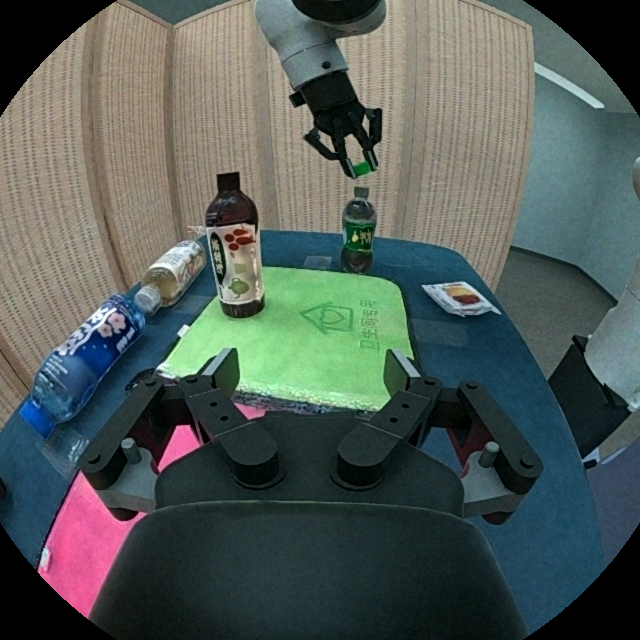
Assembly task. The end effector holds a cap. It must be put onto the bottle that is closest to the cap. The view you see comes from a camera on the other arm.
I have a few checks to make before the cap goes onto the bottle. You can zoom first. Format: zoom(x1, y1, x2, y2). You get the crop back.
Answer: zoom(320, 130, 420, 230)
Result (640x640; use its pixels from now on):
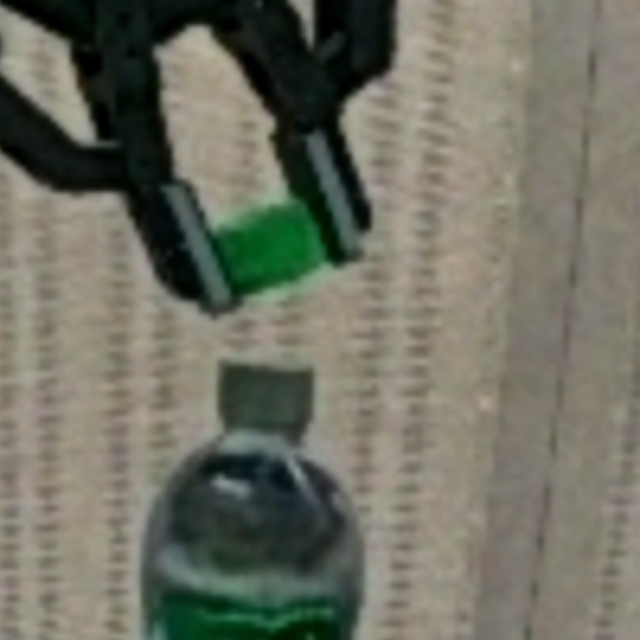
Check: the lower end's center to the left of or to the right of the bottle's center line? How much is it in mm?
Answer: right, 0.4 mm
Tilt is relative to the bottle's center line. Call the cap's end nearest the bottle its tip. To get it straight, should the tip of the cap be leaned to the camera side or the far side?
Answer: Lean it 6° to the camera side.
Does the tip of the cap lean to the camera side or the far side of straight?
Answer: It leans to the far side, by 6°.
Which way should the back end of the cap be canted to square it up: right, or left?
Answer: It should be canted right.
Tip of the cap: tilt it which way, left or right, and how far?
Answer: 26° to the left
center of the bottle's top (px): (267,362)
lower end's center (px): (274,278)
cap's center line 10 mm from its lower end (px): (260,244)
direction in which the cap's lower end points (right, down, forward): [0.42, 0.71, 0.56]
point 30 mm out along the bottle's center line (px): (274,253)
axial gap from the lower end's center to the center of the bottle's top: 23.0 mm
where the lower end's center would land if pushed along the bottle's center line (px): (269,362)
